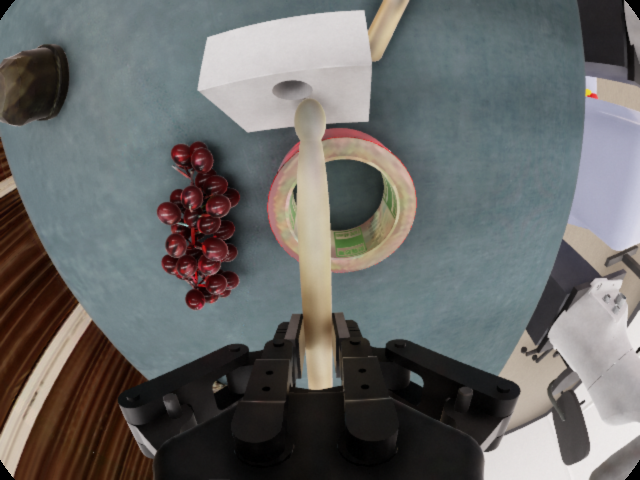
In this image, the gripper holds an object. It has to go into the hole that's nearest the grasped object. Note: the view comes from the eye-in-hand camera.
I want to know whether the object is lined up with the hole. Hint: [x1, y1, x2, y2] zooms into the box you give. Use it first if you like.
[240, 20, 420, 200]
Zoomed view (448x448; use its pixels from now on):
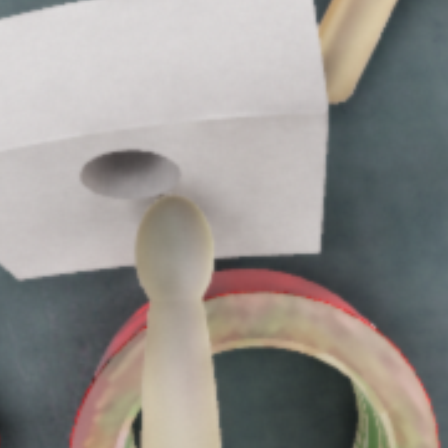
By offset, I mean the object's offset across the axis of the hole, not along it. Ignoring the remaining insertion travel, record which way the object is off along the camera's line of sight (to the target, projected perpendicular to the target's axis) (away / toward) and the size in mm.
Away, 6.9 mm
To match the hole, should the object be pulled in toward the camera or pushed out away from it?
Pulled in
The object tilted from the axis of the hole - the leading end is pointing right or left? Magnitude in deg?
1° left
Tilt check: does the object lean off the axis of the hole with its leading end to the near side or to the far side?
Near side
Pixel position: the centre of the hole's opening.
(130, 176)
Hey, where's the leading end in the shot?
(172, 195)
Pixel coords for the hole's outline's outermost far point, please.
(131, 199)
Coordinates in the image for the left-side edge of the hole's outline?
(79, 177)
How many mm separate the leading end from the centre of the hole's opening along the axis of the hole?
0.4 mm
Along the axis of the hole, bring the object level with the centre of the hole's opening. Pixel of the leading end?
(172, 193)
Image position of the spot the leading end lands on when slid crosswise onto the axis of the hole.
(130, 177)
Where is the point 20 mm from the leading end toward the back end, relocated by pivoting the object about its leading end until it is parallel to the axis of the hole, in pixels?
(173, 290)
